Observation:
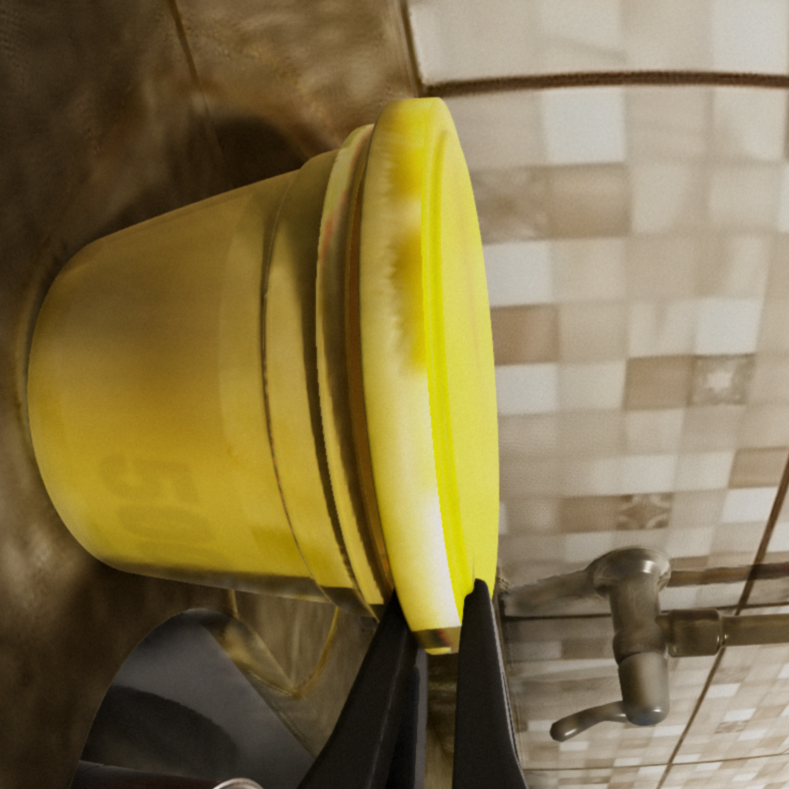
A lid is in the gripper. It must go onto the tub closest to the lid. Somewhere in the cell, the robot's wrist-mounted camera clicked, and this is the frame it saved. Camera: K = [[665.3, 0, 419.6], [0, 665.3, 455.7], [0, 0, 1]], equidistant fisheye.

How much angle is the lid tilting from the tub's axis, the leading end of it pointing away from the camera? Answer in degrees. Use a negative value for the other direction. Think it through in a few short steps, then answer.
If it were straight, the lid would be seen about 81° from end-on
It's seen about 81° from end-on
Its tail end leans 81 - 81 = 0°
Answer: 0
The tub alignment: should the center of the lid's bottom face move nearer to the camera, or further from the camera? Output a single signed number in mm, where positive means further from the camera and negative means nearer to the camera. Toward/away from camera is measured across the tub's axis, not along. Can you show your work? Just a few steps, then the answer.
Leading end at (432, 375), tub at (418, 378)
Gap along the axis ≈ 4.0 mm
Pushed straight on, it lands at (414, 377)
Its miss has a component of 4.5 px nearer to the camera
Scale that way ≈ 0.84 px/mm
Offset = 4.5 / 0.84 = 5.4 mm
Answer: 5.4
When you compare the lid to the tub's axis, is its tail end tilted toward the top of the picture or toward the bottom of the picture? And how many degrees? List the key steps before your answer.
Leading end at (432, 375)
10 mm back along its center line: (478, 372)
If it were straight, that would be at (478, 372)
The difference has a component of 0.0 px toward the top of the picture
At about 4.66 px/mm, that's 0.0 / 4.66 = 0.0 mm
Its tail end leans asin(0.0 / 10) = 0° that way
Answer: 0 degrees
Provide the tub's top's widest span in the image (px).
511 px
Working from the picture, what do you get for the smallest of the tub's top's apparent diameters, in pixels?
107 px
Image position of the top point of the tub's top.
(401, 137)
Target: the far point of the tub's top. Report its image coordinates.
(452, 376)
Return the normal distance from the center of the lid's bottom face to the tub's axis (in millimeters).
5.4 mm
